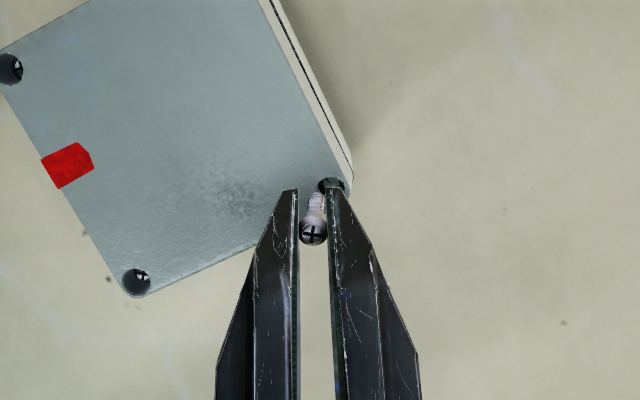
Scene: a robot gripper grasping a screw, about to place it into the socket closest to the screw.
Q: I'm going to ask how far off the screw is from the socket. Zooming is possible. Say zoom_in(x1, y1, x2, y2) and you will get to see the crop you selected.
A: zoom_in(250, 140, 360, 250)
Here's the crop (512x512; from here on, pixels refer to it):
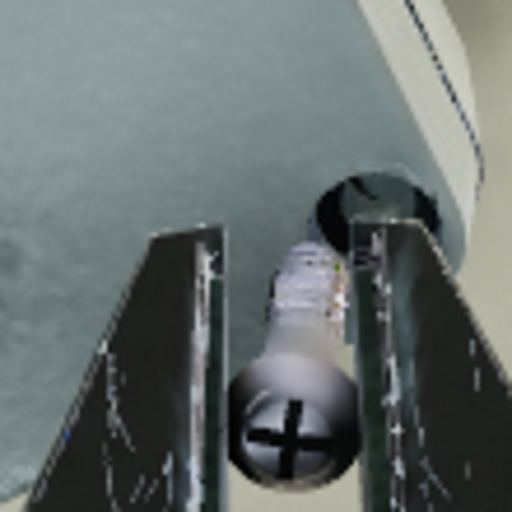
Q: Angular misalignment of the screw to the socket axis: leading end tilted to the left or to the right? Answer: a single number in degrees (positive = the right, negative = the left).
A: 0
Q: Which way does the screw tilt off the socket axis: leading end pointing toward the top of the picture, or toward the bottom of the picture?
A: Up
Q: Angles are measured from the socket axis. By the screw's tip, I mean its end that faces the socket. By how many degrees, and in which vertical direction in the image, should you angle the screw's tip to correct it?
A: 5° down
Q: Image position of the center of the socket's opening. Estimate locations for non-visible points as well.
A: [375, 241]
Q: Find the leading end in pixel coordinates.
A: [310, 273]
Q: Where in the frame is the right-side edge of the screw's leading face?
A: [348, 273]
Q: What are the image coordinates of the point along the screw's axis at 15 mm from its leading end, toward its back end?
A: [298, 371]
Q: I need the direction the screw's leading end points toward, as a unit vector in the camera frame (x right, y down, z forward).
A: [0.04, -0.34, 0.94]
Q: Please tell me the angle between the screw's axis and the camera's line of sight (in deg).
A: 20°
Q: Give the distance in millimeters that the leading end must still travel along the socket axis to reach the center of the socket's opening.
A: Can't tell exactly when looking along the axis: roughly 0 to 12 mm. A side view would help.
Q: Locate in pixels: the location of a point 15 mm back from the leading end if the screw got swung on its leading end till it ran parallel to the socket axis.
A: [296, 349]
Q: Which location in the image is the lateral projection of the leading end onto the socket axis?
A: [371, 273]
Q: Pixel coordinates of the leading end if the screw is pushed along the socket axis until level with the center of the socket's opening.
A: [316, 241]
